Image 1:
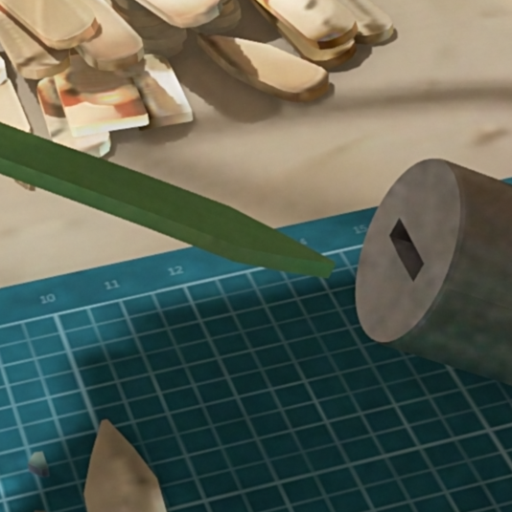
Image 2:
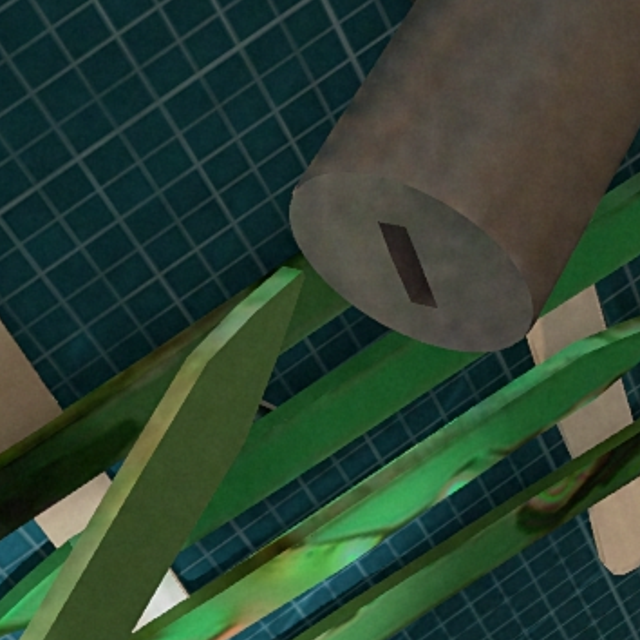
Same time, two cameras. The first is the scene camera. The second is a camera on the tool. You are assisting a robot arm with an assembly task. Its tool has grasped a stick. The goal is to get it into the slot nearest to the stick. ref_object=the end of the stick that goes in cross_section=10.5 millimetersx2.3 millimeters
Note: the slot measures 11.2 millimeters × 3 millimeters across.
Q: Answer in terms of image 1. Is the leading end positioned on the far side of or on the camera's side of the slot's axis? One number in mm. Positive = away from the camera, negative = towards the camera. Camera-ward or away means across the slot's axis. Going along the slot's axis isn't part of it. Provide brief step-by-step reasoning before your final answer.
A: Image 1: leading end at (331, 270), slot at (406, 249)
Image 2: leading end at (294, 271), slot at (407, 265)
Let g be the gap along the axis, d the offset away from image 1's camera, and s the offset downward in image 1
s ≈ 5.3 mm
In image 1 it looks 7.9 mm out along the axis: 0.89 g + 0.46 d - 0.01 s = 7.9
In image 2 it looks -8.3 mm across the axis (right is positive): -0.84 d - 0.54 s = -8.3
Solving: g = 5.6 mm, d = 6.5 mm
Answer: 6.5

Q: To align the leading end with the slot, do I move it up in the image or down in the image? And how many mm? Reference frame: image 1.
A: 5.3 mm up

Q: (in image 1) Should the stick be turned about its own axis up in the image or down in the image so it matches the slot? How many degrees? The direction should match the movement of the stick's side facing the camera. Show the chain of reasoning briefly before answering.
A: Across its leading end, its midline runs from (327, 276) to (335, 263)
Matched to the slot, that would run from (327, 276) to (335, 263)
So it's rolled about 0°
Answer: 0°

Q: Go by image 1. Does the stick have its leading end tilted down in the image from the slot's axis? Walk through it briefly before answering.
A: Leading end at (331, 270)
30 mm back along its center line: (116, 191)
If it were straight, that would be at (115, 198)
The difference has a component of 7.2 px up in the image
At about 8.41 px/mm, that's 7.2 / 8.41 = 0.9 mm
Its back end leans asin(0.9 / 30) = 2° that way, so its leading end points down in the image
Answer: Yes

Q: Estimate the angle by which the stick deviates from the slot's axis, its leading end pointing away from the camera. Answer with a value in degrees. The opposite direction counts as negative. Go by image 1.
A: -1

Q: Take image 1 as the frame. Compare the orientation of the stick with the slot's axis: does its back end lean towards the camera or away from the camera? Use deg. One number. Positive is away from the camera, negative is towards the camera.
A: 1
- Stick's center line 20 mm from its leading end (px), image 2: (182, 450)
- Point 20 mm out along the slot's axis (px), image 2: (301, 446)
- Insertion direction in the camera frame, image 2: [0.49, -0.74, 0.46]
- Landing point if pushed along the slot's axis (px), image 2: (324, 223)
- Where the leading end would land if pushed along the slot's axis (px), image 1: (370, 282)

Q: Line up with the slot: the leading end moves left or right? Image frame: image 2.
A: Right

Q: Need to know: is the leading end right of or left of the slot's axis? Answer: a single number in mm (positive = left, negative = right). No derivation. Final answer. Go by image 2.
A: 8.2
